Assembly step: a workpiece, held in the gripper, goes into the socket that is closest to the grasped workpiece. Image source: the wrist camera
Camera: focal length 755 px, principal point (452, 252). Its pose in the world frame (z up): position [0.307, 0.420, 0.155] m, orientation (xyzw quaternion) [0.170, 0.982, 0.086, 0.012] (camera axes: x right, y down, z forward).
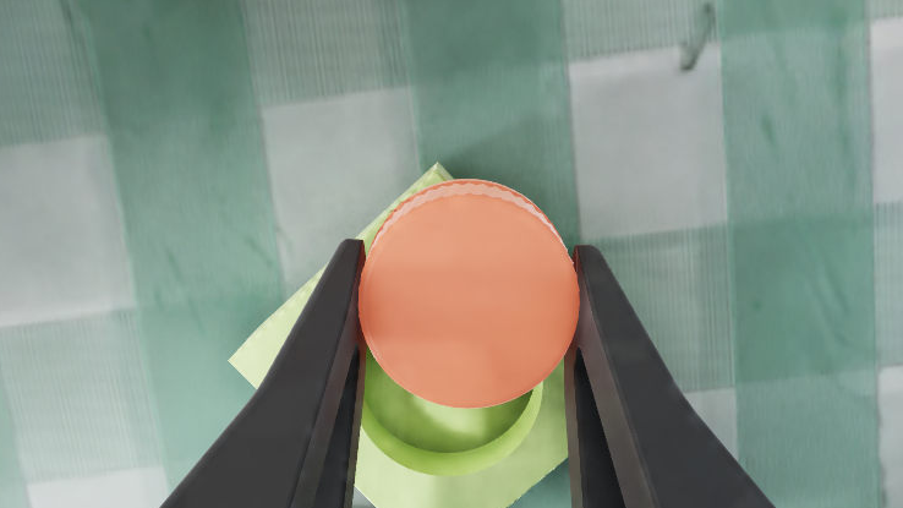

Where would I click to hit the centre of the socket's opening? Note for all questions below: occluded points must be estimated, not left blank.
(447, 387)
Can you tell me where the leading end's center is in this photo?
(466, 279)
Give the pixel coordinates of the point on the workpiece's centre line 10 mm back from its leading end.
(468, 294)
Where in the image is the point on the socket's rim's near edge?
(443, 293)
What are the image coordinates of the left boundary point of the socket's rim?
(351, 390)
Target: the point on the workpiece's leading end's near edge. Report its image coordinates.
(463, 178)
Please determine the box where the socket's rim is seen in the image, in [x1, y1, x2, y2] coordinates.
[351, 293, 542, 476]
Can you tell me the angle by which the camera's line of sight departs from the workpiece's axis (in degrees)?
13.0°
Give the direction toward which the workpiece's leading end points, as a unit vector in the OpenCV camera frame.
[0.00, -0.19, 0.98]
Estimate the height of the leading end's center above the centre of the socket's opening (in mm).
10 mm
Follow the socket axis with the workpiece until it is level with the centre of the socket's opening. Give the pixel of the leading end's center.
(465, 267)
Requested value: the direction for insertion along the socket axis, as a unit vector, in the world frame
[0.00, 0.00, -1.00]
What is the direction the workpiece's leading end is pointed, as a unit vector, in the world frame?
[-0.01, -0.01, -1.00]
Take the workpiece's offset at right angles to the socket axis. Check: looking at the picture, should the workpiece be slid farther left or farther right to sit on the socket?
Farther left
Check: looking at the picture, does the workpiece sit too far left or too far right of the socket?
Too far right
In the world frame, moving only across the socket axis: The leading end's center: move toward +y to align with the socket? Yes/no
yes
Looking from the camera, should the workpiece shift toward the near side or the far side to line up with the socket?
Far side
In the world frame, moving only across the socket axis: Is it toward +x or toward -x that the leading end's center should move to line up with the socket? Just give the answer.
+x
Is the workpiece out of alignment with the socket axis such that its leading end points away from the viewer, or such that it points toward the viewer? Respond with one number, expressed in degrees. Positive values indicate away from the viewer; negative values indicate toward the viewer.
-0.9
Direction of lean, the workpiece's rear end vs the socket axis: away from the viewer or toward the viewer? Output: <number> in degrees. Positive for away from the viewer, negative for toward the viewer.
+0.9
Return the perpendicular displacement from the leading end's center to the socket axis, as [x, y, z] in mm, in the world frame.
[10.5, 19.7, 0.0]
